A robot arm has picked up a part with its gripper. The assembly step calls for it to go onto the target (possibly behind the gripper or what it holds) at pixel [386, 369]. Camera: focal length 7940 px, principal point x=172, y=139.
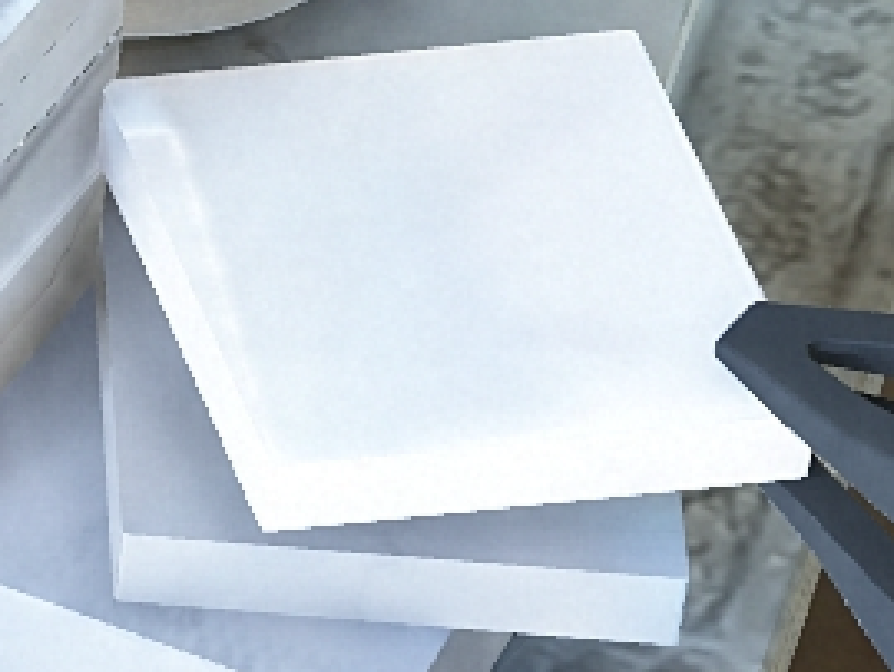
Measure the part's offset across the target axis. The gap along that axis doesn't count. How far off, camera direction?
2.1 mm too far from the camera.
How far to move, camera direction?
2.1 mm toward the camera.
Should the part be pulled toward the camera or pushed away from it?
pulled
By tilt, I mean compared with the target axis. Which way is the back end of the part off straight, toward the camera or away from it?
Toward the camera, by 4°.
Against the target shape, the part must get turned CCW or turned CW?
CW
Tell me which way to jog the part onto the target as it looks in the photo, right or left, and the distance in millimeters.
Left, 8.4 millimeters
